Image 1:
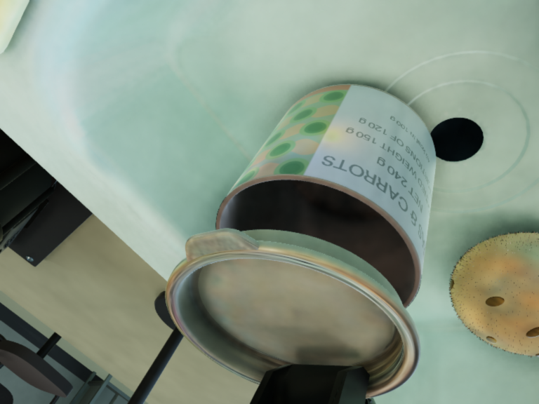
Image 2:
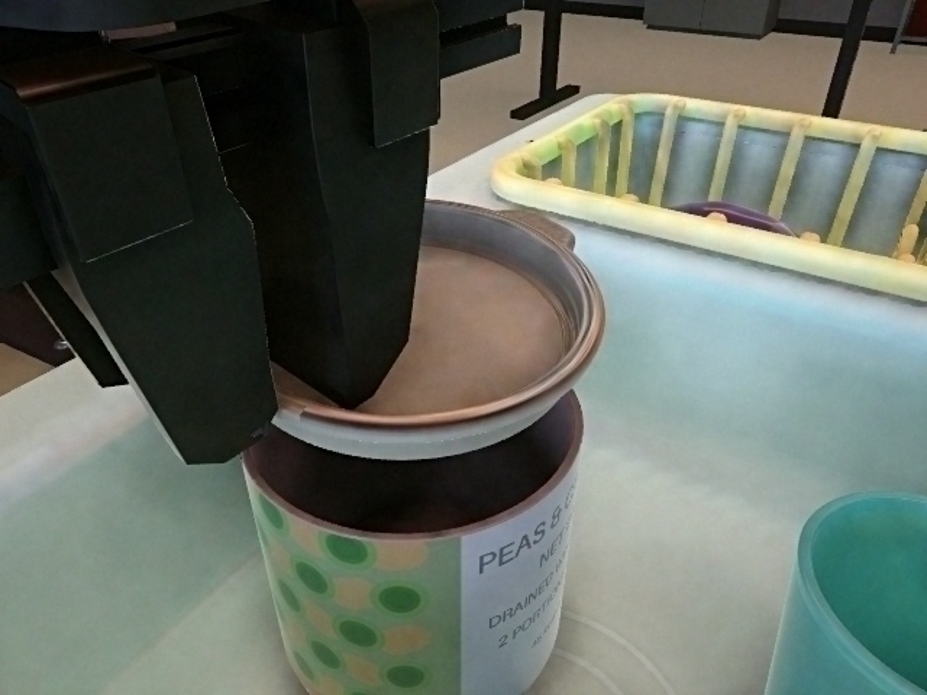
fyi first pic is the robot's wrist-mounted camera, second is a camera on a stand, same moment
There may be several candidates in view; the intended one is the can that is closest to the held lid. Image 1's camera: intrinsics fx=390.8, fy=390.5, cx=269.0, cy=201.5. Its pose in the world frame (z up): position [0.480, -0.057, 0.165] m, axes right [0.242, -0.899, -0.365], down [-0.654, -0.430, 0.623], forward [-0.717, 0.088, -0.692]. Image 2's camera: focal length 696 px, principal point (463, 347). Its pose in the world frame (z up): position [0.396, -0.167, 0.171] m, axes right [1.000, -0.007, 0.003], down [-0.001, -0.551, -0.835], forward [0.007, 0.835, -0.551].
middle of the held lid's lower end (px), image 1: (291, 307)
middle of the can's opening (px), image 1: (309, 260)
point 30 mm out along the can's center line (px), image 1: (273, 349)
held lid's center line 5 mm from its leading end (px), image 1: (287, 323)
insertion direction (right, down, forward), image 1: [0.37, -0.62, 0.69]
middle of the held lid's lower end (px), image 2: (407, 333)
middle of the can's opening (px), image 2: (413, 409)
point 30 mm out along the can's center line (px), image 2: (406, 263)
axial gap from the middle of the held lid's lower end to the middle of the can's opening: 16.8 mm
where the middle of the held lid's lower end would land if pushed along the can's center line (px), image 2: (410, 410)
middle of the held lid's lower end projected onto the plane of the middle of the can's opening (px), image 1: (309, 262)
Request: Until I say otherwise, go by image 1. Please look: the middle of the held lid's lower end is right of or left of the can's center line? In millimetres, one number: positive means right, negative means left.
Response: 0.3
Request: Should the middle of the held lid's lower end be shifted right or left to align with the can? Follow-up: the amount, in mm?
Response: 0.3 mm left
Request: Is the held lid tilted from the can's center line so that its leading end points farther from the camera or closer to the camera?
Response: farther
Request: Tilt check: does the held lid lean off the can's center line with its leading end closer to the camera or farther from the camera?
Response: farther
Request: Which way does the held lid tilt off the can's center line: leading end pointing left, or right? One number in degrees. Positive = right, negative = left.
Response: -6
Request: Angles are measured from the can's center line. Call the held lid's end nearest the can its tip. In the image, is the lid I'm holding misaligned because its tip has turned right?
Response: No
